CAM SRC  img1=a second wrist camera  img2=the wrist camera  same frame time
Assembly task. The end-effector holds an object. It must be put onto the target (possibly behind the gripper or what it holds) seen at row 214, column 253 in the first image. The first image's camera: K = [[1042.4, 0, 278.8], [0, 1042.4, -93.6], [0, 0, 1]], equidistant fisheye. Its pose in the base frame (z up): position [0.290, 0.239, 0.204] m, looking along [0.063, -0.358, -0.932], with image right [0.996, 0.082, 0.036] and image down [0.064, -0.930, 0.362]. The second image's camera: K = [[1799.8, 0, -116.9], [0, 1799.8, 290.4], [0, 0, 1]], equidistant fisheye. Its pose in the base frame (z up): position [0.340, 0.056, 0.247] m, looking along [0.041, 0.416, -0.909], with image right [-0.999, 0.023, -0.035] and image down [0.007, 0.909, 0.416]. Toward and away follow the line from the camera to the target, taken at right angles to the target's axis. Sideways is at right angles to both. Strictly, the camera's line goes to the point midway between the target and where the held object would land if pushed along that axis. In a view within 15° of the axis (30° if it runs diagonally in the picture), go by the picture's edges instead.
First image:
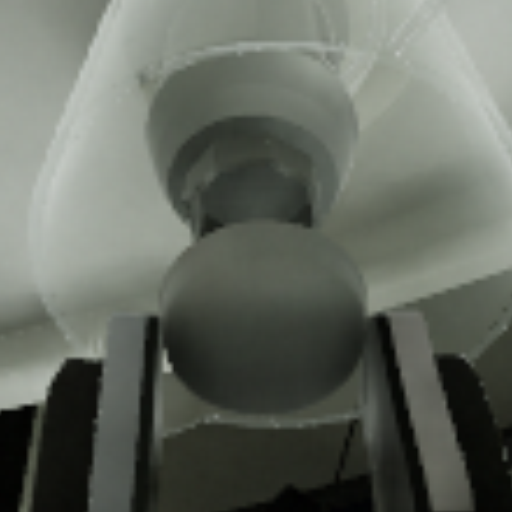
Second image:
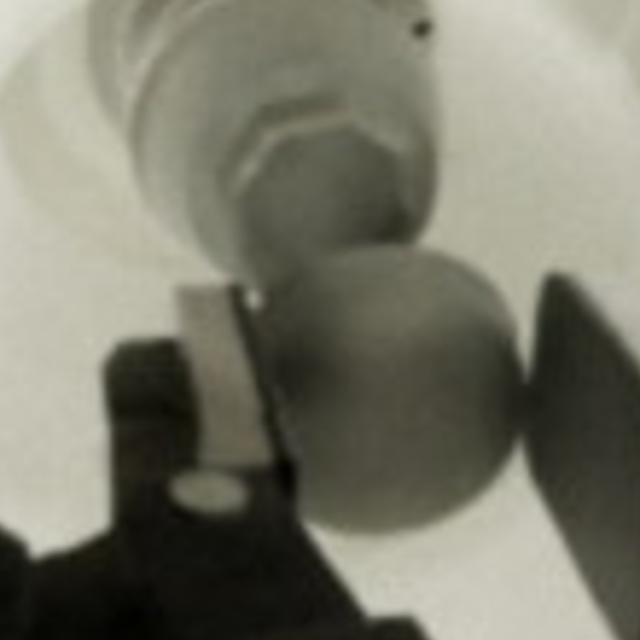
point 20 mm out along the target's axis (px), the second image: (363, 286)
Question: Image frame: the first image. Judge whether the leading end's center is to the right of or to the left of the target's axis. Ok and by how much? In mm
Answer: 0.9 mm right
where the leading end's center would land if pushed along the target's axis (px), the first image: (258, 188)
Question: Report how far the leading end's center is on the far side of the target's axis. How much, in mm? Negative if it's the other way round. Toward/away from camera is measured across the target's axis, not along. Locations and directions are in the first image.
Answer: -5.4
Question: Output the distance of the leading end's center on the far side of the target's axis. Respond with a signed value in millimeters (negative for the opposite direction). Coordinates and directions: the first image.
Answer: -5.4
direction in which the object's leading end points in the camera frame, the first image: [-0.06, -0.23, 0.97]
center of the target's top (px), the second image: (326, 211)
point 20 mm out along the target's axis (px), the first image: (255, 293)
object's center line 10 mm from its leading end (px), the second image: (392, 437)
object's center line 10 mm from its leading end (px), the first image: (266, 350)
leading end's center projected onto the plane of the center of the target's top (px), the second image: (319, 256)
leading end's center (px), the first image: (262, 308)
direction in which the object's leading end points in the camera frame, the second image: [0.04, -0.54, 0.84]
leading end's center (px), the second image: (373, 375)
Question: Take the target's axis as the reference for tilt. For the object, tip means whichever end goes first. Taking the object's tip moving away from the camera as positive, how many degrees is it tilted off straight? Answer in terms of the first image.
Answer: 7.7°
